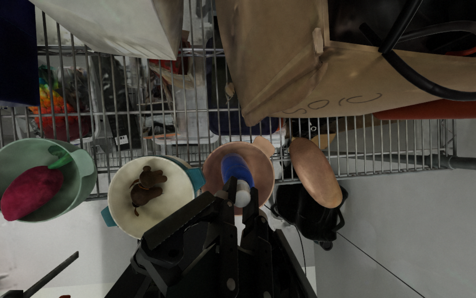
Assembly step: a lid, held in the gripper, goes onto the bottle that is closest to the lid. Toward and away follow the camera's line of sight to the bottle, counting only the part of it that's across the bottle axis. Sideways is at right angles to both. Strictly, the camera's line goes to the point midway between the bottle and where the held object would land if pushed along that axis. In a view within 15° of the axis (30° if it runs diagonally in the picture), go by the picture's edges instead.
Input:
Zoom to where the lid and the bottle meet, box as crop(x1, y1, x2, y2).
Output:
crop(180, 140, 280, 240)
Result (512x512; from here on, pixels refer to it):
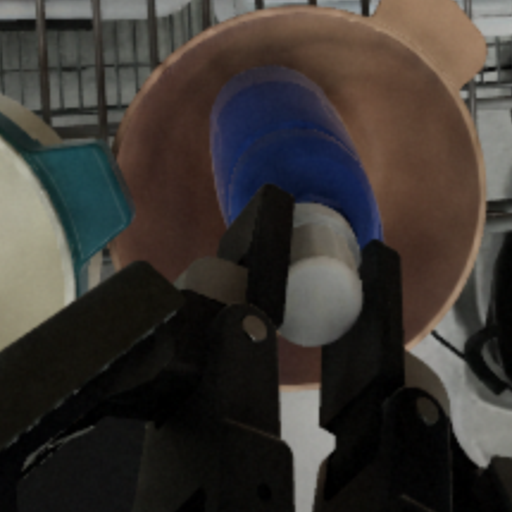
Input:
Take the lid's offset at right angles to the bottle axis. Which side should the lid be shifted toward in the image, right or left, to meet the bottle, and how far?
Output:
Right, 3.8 mm
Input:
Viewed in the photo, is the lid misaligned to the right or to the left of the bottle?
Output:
Left
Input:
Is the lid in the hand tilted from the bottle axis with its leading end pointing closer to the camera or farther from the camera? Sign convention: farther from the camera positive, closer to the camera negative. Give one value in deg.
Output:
-8
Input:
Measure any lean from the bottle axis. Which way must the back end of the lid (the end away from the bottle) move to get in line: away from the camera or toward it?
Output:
Toward it
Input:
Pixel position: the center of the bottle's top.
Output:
(316, 242)
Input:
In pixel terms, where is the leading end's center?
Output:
(303, 252)
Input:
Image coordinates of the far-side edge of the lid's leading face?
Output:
(324, 297)
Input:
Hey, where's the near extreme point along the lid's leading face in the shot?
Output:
(281, 206)
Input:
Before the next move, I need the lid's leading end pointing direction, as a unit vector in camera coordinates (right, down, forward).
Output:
[-0.11, -0.17, 0.98]
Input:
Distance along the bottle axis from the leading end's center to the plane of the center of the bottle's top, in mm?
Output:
4.5 mm
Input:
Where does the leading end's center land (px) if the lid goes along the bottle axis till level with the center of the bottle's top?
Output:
(301, 247)
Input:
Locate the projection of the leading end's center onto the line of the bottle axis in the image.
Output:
(319, 247)
